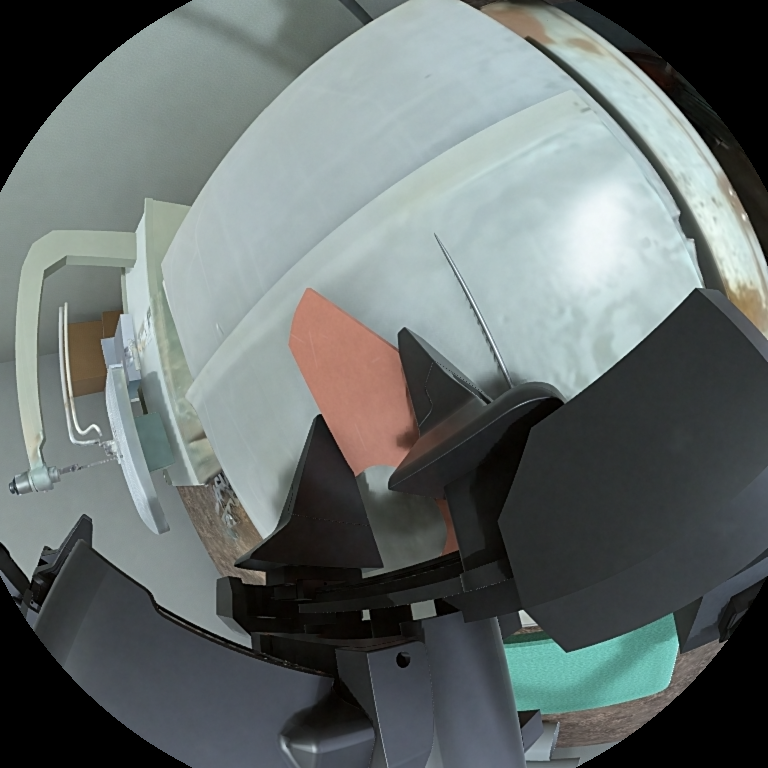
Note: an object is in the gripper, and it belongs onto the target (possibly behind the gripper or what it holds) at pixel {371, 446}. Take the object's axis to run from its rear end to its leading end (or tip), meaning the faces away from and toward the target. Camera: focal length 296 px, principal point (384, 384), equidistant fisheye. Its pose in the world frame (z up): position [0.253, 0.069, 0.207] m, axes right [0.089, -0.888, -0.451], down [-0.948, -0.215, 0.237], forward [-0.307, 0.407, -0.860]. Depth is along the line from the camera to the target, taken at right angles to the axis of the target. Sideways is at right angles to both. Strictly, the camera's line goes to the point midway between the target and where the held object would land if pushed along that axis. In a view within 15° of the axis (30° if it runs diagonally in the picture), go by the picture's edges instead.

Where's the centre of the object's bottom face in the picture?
(420, 478)

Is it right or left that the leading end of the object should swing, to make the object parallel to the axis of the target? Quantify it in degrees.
0 deg

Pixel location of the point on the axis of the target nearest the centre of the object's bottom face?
(348, 465)

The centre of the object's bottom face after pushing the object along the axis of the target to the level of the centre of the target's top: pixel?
(436, 456)

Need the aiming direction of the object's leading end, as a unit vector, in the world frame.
[0.01, -0.01, -1.00]

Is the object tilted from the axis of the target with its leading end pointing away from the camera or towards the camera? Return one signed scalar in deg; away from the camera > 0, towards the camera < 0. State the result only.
-1

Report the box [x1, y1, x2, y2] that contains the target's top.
[188, 90, 734, 576]

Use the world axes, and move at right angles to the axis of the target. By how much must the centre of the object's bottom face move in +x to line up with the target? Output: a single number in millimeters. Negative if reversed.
-6.3

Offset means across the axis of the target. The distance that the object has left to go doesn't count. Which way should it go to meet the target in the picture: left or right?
Left

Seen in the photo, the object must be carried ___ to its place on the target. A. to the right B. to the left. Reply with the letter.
B

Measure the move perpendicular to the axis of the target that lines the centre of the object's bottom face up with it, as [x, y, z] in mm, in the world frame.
[-6.3, 35.0, 0.0]

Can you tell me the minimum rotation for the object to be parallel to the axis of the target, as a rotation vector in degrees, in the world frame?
[1, 1, 0]

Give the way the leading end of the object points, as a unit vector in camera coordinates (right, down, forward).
[0.46, -0.25, 0.85]

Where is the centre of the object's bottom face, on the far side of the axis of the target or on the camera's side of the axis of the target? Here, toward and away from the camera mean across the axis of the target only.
Camera's side

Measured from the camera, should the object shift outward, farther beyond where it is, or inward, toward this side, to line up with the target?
Outward
